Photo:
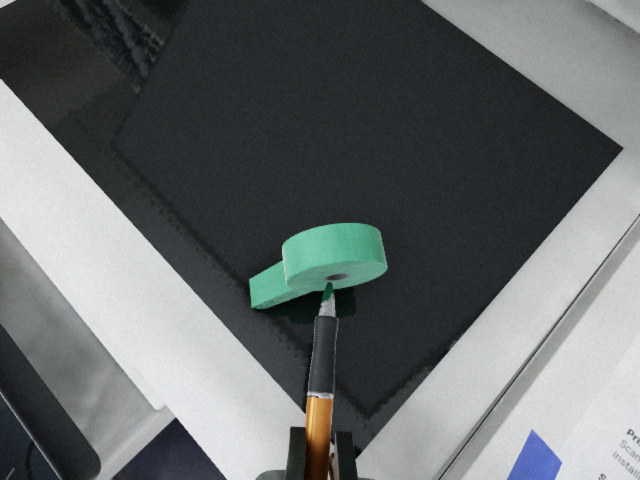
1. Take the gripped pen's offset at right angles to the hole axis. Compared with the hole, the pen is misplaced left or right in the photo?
Left
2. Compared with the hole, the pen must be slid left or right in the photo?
Right
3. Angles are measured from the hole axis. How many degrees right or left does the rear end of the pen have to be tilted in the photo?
13° right.
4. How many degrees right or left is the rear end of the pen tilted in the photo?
13° left.
